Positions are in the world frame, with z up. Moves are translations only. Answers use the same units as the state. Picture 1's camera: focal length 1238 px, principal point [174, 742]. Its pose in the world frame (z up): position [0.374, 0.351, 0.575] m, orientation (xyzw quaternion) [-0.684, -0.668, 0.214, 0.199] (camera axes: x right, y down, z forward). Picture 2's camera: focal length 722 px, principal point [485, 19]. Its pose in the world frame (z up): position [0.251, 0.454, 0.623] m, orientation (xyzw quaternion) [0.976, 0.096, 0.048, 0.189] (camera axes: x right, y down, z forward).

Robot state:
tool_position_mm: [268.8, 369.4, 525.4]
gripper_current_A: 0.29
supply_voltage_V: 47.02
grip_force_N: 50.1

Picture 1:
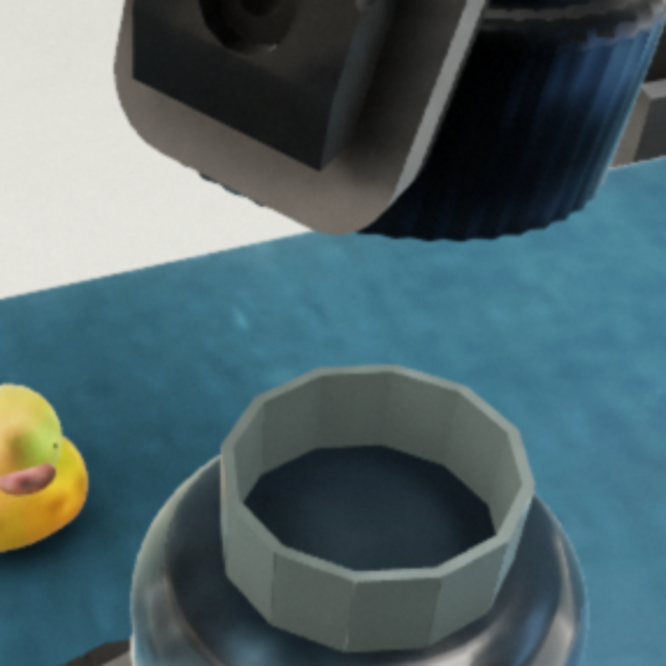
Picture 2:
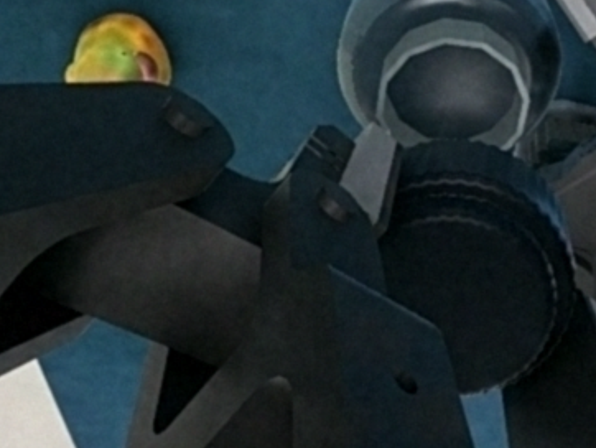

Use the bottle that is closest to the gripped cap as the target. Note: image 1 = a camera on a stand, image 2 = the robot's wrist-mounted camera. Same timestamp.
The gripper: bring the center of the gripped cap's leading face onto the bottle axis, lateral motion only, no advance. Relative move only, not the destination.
[-1.0, 5.3, 0.0]
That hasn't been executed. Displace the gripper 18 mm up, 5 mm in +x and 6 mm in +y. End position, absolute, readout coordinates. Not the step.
[273.8, 375.4, 543.4]
